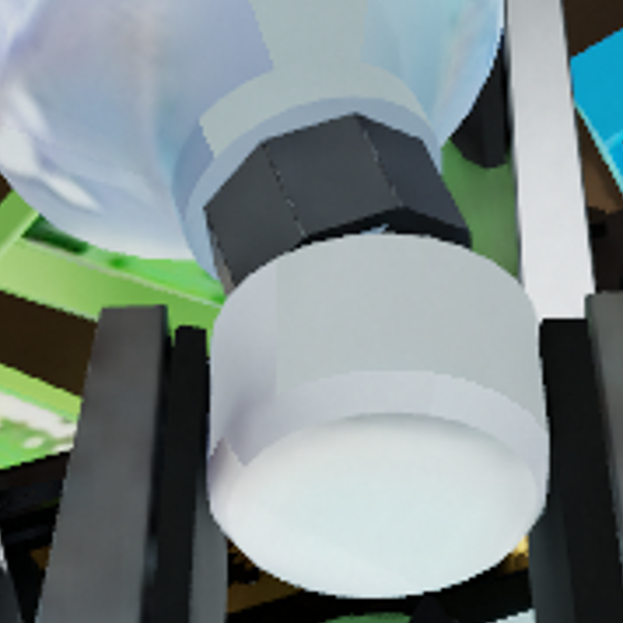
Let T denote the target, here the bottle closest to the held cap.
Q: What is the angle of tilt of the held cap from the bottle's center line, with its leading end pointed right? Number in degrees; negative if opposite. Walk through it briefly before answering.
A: Leading end at (377, 347)
10 mm back along its center line: (381, 470)
If it were straight, that would be at (429, 464)
The difference has a component of 45.7 px left
At about 16.03 px/mm, that's 45.7 / 16.03 = 2.9 mm
Its back end leans asin(2.9 / 10) = 17° that way, so its leading end points right
Answer: +17

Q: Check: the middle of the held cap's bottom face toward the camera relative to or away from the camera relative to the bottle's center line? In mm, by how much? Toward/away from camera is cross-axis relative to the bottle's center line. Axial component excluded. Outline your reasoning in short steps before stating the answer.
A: Leading end at (377, 347), bottle at (361, 299)
Gap along the axis ≈ 3.4 mm
Pushed straight on, it lands at (360, 310)
Its miss has a component of 10.1 px away from the camera
Scale that way ≈ 9.14 px/mm
Offset = 10.1 / 9.14 = 1.1 mm
Answer: Away, 1.1 mm

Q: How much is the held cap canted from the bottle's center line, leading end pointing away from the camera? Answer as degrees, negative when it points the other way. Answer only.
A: +6
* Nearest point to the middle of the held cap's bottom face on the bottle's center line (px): (378, 335)
